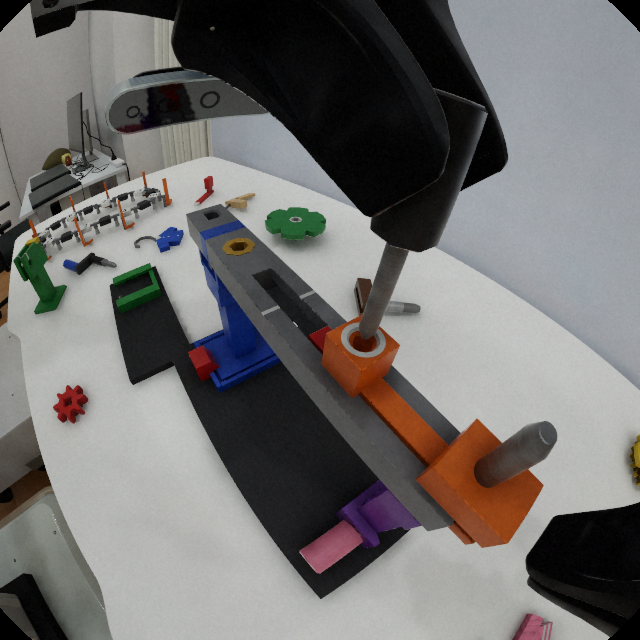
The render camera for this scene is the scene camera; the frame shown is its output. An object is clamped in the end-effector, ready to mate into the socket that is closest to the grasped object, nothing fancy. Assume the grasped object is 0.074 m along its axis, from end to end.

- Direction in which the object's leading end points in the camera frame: [-0.12, 0.65, 0.75]
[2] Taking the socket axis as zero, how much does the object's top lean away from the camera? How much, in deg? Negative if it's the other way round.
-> -2
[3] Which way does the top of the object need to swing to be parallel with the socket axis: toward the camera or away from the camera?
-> Away
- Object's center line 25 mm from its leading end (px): x=385, y=280
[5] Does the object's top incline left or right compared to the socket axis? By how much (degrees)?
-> 3 degrees right
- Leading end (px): x=364, y=337
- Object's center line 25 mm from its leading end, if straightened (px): x=381, y=276
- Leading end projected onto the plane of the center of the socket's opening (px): x=363, y=339
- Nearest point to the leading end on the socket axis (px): x=364, y=337
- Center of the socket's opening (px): x=363, y=339
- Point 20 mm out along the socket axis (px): x=376, y=292
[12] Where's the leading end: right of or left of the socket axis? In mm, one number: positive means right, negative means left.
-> +0.1
